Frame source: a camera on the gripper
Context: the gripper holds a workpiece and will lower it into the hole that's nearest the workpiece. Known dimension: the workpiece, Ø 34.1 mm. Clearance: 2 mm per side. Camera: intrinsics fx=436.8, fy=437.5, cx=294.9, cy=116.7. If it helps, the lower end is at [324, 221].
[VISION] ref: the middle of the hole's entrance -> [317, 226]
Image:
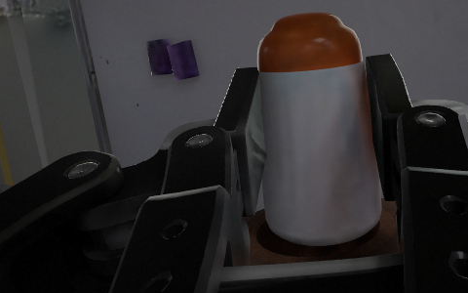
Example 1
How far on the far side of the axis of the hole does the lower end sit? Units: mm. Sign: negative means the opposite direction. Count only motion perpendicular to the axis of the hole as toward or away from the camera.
-4.6
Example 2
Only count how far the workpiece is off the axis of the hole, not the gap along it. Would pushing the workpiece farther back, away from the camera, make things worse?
No
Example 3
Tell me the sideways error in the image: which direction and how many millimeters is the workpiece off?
Right, 2.2 mm
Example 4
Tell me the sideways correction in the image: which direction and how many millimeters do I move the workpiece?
Left, 2.2 mm
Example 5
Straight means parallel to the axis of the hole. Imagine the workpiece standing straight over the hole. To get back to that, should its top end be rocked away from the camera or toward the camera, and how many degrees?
Away from the camera, 3 degrees.
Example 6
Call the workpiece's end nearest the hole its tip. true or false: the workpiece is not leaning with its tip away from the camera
false
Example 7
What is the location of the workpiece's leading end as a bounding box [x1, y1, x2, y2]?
[270, 200, 378, 249]
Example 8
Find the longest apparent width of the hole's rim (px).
124 px
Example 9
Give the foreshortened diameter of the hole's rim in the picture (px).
52 px
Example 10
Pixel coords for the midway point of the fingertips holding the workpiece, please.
[313, 93]
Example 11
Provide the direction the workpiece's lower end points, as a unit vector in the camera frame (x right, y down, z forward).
[0.10, 0.97, 0.21]
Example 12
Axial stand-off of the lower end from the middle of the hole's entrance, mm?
3.3 mm
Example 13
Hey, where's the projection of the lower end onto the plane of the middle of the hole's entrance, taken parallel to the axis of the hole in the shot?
[325, 232]
